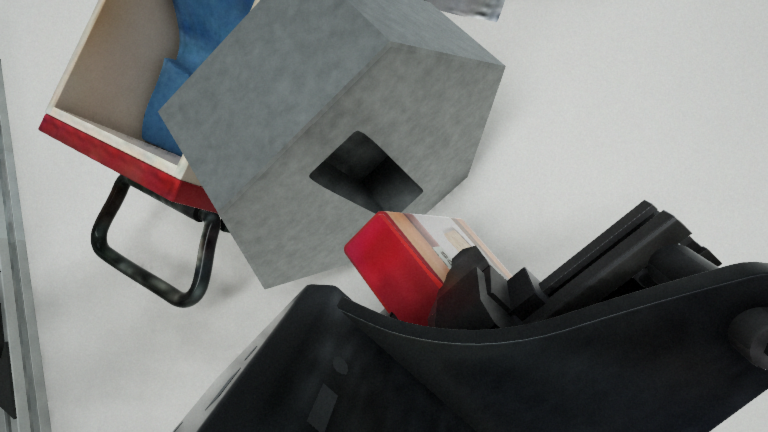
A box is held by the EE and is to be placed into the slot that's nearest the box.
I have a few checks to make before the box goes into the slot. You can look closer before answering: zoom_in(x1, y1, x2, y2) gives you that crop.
zoom_in(220, 40, 570, 390)
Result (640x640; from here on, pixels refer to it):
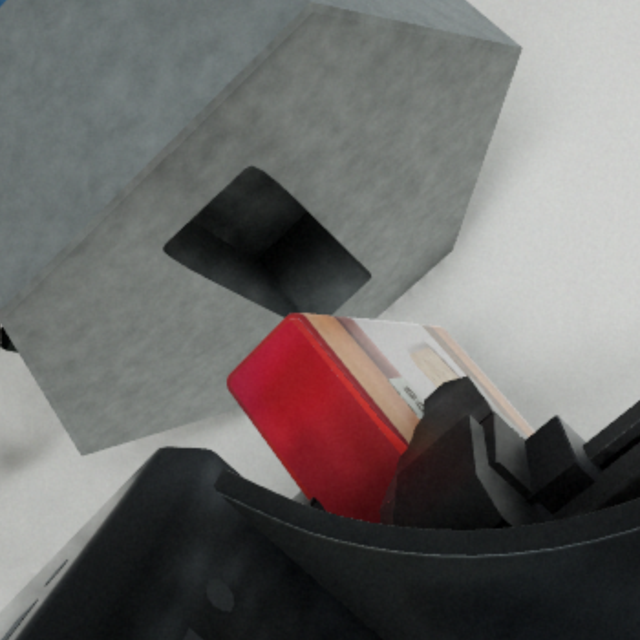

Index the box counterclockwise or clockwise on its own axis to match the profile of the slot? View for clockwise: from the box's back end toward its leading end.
clockwise

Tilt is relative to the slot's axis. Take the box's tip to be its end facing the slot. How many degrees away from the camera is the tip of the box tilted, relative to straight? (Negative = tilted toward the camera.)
-2°

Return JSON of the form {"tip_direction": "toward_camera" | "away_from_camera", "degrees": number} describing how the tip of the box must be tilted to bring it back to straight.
{"tip_direction": "away_from_camera", "degrees": 2}

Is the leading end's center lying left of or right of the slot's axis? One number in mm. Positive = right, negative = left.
0

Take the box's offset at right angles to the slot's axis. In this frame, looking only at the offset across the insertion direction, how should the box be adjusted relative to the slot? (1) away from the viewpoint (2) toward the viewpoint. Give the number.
1

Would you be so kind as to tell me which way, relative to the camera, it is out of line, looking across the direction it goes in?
Toward the camera

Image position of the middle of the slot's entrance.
[290, 266]

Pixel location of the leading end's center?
[353, 345]

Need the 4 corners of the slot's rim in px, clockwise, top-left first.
[156, 252], [253, 159], [376, 275], [312, 332]

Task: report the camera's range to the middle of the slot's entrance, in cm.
15.8 cm

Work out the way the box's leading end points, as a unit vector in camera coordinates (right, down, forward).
[-0.59, -0.73, 0.34]

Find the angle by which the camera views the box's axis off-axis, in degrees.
74°

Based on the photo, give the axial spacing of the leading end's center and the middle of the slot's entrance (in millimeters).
26 mm

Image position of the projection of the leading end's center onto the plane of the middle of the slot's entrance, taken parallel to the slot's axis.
[277, 254]
